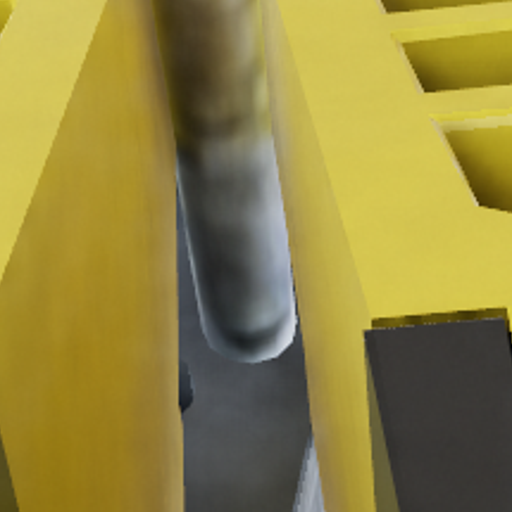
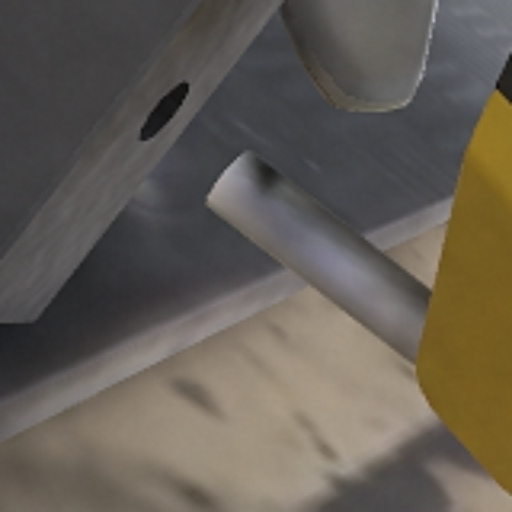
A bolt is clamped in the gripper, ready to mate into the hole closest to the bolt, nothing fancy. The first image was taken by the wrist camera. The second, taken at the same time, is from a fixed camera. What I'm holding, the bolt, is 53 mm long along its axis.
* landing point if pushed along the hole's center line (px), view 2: x=137, y=106
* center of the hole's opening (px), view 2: x=164, y=111
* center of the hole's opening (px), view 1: x=147, y=387
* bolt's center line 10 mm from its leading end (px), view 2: x=326, y=253
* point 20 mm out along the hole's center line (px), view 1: x=115, y=218
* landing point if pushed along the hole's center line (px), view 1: x=257, y=400
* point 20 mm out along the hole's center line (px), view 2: x=350, y=257

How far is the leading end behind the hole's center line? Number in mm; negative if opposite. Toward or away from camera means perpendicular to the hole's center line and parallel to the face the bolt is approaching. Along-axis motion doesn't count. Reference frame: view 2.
-7.7

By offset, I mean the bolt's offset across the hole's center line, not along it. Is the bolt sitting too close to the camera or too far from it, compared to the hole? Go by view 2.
Too close
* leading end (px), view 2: x=229, y=177
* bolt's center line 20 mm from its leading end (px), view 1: x=223, y=136
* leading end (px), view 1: x=248, y=325
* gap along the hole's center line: 9.4 mm

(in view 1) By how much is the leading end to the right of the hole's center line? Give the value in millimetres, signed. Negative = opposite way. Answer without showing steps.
+7.4

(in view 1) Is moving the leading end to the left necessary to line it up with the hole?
yes
